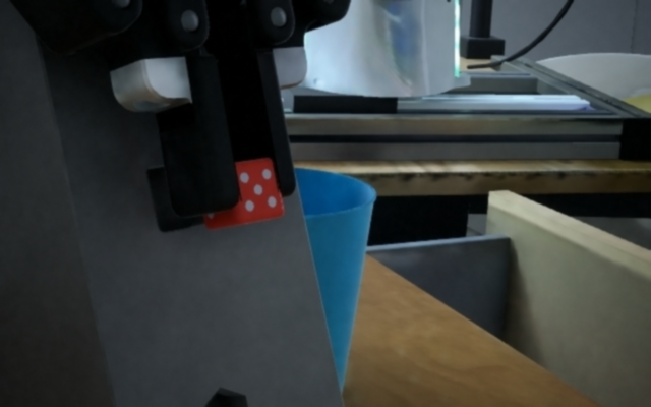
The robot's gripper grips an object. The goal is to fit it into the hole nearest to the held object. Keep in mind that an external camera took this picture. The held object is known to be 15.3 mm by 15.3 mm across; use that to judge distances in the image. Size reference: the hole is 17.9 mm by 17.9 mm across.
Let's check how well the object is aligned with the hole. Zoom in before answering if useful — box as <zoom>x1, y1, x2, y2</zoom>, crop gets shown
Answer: <zoom>100, 120, 270, 290</zoom>
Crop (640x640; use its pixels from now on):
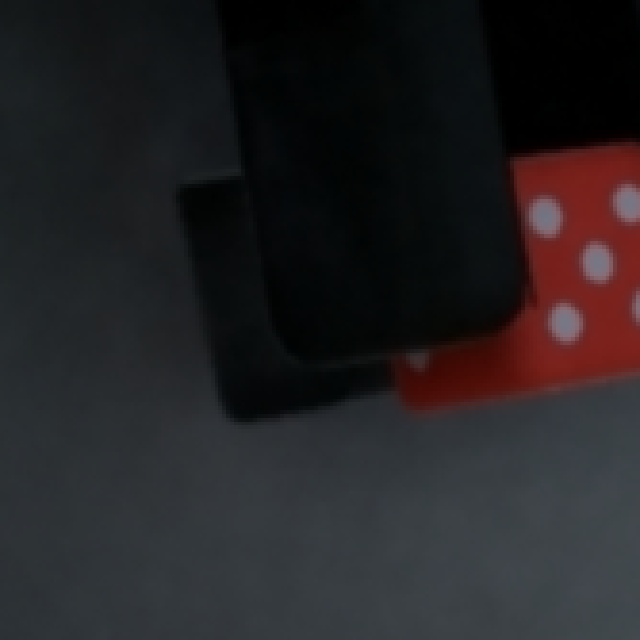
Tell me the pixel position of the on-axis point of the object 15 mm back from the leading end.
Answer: (595, 263)
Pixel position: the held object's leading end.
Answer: (464, 291)
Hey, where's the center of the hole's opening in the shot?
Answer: (302, 283)
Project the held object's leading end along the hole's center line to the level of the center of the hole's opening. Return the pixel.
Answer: (308, 327)
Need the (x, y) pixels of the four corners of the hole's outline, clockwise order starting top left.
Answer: (172, 177), (376, 145), (426, 384), (225, 427)
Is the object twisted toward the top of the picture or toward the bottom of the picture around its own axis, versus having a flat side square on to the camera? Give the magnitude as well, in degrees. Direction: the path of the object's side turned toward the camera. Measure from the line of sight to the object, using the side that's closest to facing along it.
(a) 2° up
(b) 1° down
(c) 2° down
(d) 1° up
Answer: a
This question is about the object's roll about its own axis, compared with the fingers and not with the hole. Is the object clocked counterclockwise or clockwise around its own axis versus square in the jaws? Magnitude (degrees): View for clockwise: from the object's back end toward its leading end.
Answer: 0°
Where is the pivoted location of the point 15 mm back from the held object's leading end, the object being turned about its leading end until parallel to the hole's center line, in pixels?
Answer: (599, 259)
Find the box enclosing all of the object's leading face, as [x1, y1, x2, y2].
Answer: [352, 168, 572, 418]
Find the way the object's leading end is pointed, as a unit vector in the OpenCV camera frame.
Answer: [-0.64, 0.12, 0.76]
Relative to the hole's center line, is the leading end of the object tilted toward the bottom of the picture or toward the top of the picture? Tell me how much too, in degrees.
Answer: up, 1°
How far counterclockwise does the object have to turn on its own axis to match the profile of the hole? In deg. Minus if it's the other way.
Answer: 1
